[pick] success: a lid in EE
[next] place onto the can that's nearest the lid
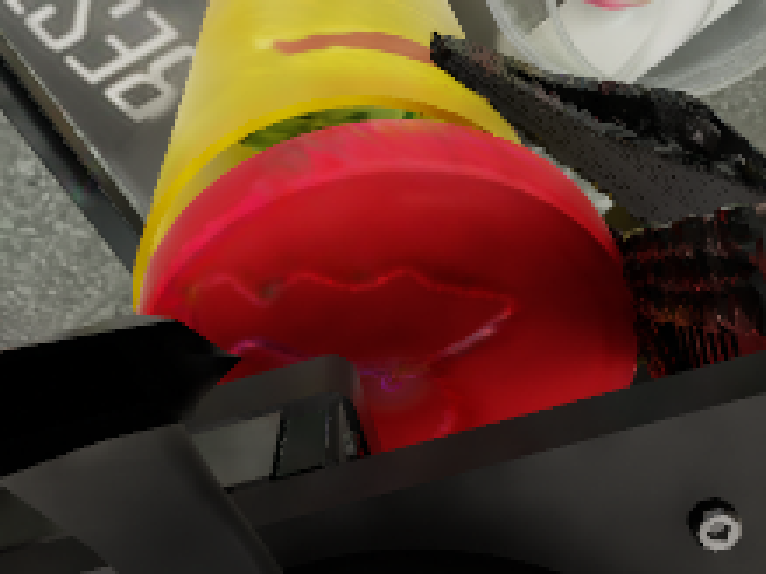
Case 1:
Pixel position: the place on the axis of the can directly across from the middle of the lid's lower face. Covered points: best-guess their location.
(358, 329)
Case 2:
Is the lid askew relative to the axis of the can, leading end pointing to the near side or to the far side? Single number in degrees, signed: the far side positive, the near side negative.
-8
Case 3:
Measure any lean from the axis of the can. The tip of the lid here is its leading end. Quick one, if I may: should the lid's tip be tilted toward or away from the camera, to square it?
Away
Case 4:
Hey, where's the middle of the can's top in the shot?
(355, 304)
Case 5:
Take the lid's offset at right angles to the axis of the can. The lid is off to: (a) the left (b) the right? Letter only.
b
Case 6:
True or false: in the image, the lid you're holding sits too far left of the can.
False
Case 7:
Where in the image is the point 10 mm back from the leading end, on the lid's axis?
(389, 370)
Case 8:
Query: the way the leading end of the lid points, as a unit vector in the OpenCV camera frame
[-0.09, -0.57, 0.81]
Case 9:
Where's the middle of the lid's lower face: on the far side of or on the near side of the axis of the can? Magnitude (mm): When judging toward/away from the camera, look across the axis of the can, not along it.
1.5 mm to the far side
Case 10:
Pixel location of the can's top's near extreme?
(323, 96)
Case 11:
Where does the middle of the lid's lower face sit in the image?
(383, 332)
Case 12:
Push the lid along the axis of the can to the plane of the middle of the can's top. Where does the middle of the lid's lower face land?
(379, 307)
